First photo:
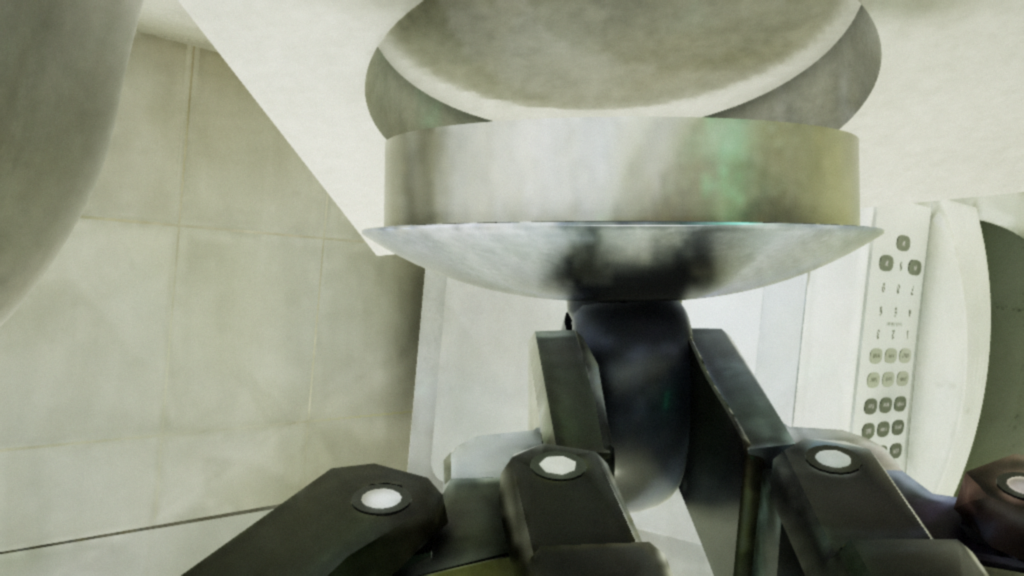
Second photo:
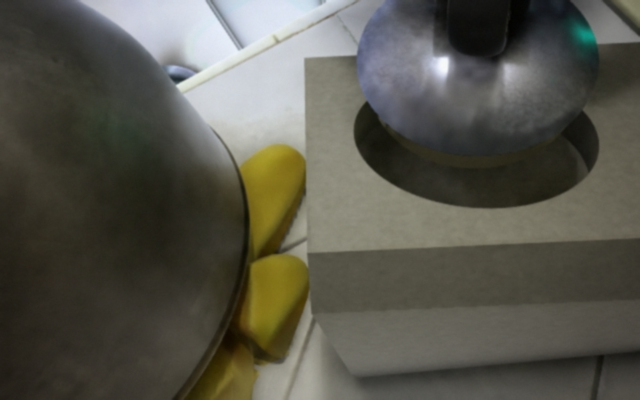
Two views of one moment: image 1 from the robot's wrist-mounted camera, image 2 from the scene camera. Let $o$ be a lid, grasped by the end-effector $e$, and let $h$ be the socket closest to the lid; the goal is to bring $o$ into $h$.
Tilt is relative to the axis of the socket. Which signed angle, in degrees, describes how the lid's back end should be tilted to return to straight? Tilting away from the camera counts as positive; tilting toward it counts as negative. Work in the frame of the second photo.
+22°
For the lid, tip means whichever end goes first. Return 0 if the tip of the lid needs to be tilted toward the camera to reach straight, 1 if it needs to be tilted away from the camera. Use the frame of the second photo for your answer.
0
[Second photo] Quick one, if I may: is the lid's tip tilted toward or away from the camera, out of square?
Away
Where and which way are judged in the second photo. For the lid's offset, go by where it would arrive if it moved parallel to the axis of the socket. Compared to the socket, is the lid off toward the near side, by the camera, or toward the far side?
Toward the far side, 9.1 mm.
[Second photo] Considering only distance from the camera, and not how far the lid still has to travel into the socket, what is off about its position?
It is too far from the camera
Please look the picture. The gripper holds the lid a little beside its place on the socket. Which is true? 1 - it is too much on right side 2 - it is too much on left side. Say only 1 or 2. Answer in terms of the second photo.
2
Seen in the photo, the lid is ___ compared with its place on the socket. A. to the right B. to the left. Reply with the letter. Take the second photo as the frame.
B
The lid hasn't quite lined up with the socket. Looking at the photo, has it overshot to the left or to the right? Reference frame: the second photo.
It has overshot to the left.
